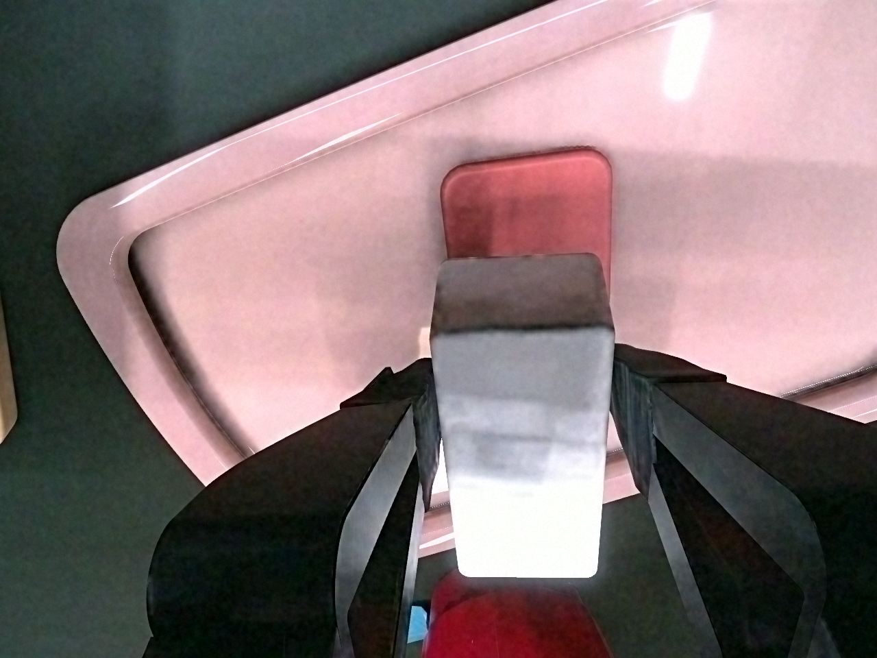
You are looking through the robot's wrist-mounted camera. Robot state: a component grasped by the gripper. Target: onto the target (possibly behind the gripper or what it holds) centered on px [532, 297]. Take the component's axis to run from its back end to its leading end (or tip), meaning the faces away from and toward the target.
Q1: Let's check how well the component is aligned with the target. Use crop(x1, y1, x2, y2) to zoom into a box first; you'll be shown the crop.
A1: crop(240, 0, 780, 540)
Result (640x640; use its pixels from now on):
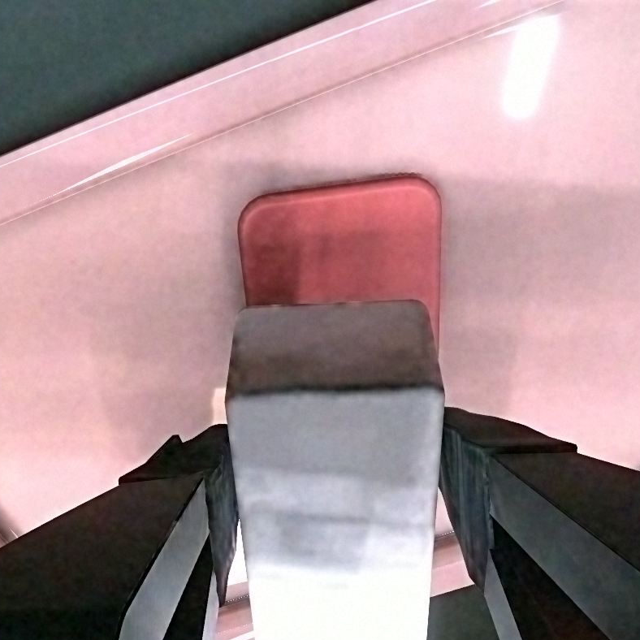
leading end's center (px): (334, 458)
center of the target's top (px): (346, 352)
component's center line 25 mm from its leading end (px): (338, 561)
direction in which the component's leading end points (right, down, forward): [0.07, -0.62, 0.78]
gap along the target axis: 37.1 mm
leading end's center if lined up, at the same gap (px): (379, 452)
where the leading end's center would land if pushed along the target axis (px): (309, 358)
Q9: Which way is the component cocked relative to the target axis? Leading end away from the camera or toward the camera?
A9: toward
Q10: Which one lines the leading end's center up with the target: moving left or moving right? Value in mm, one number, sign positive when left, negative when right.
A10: -8.5
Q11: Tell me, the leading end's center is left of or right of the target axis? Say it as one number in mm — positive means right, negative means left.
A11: -8.5
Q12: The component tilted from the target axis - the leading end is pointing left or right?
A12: right
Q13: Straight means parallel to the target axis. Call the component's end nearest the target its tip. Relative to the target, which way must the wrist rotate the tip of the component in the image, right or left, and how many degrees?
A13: Left, 8 degrees
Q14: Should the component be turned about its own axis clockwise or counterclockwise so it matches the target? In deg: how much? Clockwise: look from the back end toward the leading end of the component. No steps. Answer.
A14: counterclockwise, 1°
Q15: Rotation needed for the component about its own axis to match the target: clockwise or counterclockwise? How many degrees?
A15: counterclockwise, 1°
